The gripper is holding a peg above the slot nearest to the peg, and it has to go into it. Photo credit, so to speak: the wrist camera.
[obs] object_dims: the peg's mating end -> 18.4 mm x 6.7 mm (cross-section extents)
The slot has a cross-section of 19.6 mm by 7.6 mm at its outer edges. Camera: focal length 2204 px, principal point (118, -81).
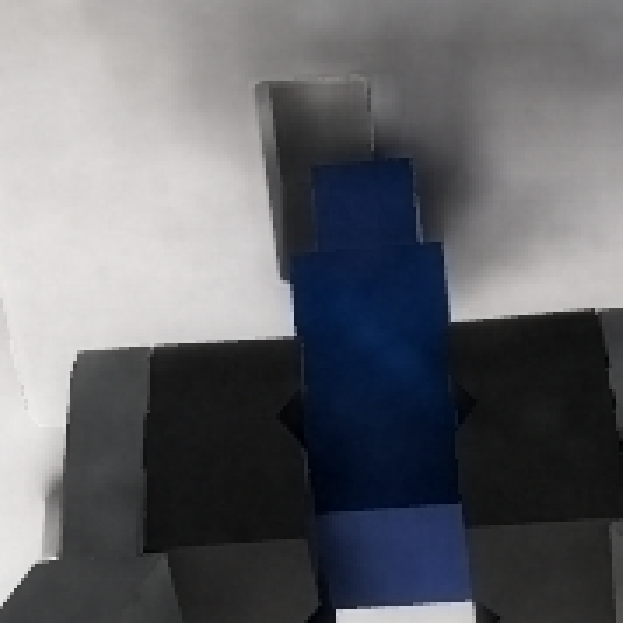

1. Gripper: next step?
Shift the peg 0.0035 m left and 0.0045 m closer to the camera. Then slide it straight in.

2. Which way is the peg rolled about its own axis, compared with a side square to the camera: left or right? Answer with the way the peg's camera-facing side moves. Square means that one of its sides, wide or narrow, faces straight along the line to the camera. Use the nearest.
Left

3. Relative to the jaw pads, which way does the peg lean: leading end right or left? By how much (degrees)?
0 degrees

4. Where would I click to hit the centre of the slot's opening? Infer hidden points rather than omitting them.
(322, 183)

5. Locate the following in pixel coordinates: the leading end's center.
(375, 255)

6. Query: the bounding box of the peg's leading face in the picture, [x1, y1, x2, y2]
[312, 156, 435, 347]

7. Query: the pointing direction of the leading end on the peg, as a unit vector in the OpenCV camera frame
[0.04, -0.61, 0.79]

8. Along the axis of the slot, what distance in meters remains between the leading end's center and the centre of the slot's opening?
0.0027 m

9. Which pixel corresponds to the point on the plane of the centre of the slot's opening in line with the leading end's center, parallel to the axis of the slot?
(374, 228)

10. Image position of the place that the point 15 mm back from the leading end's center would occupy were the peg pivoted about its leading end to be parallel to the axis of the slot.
(384, 424)

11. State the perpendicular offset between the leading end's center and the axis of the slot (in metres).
0.0057
